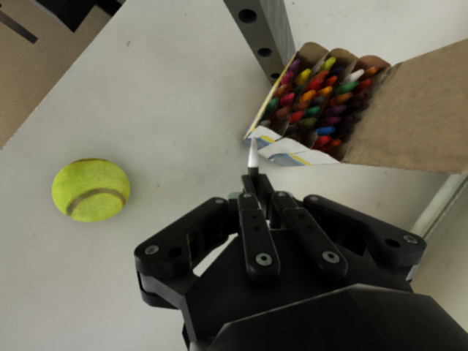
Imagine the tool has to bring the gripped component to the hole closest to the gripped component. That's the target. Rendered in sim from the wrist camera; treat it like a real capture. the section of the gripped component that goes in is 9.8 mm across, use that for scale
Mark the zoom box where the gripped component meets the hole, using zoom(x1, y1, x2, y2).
zoom(150, 20, 340, 210)
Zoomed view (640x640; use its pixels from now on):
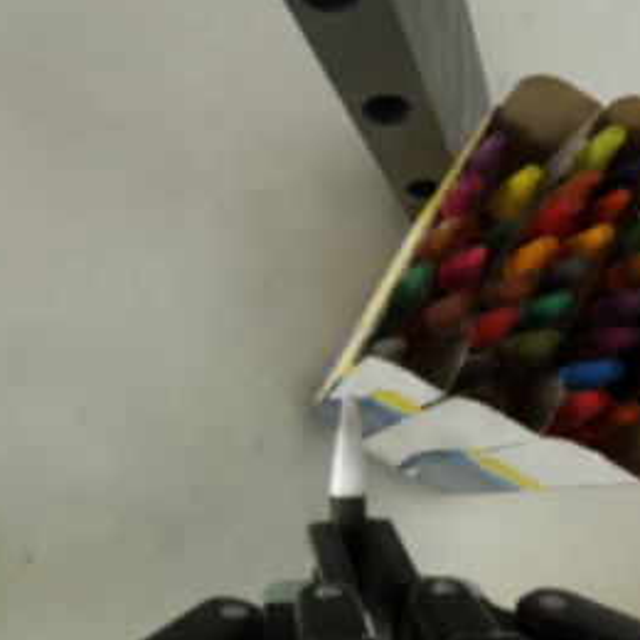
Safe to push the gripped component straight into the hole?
Not yet. Swing the gripped component's rear end 7 degrees left and 8 degrees closer to the camera, pivoting on its leading end. Shift the gripped component 5 mm farther from the camera. Then guide it straight in.
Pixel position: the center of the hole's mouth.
(387, 110)
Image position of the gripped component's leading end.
(350, 393)
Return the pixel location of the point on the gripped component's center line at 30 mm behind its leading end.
(348, 515)
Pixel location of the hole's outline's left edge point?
(362, 108)
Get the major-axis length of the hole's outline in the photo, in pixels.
50 px
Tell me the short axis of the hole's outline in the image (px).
30 px
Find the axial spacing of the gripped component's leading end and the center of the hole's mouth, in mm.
72 mm
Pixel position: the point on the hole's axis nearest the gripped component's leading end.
(349, 397)
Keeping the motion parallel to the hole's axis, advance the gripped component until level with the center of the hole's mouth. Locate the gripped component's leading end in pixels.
(388, 98)
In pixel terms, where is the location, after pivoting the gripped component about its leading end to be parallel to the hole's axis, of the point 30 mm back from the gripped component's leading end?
(334, 515)
